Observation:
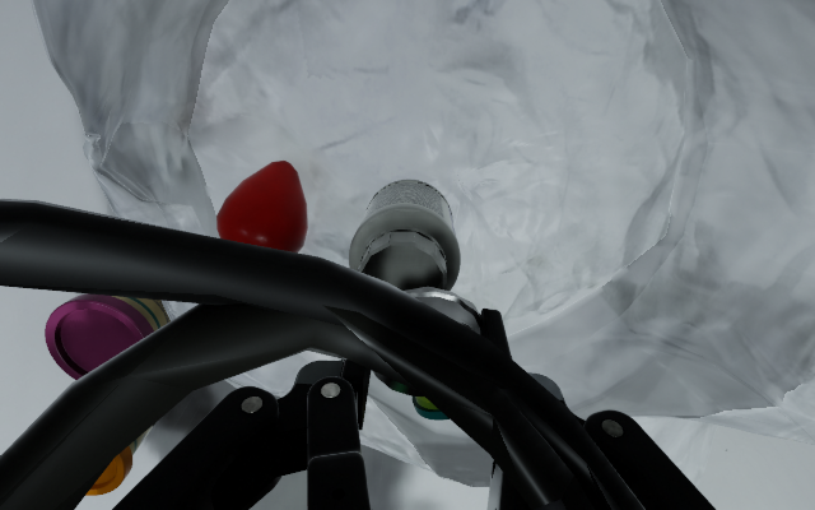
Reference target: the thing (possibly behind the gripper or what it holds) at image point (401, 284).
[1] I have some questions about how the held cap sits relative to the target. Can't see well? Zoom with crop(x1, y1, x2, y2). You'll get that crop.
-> crop(290, 190, 510, 410)
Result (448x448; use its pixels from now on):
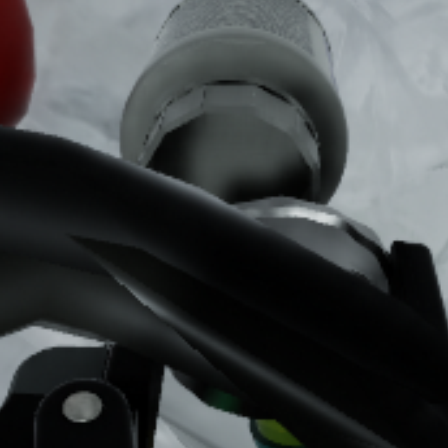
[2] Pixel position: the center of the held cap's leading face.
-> (279, 283)
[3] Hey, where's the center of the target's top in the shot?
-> (228, 191)
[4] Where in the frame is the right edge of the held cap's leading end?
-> (395, 290)
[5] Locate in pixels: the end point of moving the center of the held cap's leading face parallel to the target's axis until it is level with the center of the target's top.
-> (279, 253)
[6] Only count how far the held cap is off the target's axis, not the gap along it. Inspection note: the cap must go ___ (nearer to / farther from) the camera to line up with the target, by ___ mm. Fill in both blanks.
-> Nearer to, 12.2 mm
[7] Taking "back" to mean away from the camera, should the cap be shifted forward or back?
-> forward
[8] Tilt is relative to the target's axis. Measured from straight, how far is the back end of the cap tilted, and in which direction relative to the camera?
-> 16°, away from the camera
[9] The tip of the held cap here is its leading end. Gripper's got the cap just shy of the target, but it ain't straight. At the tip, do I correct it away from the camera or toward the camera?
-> Away
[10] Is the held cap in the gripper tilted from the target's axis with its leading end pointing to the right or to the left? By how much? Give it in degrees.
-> 1 degree right
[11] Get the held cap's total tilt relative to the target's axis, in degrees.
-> 16
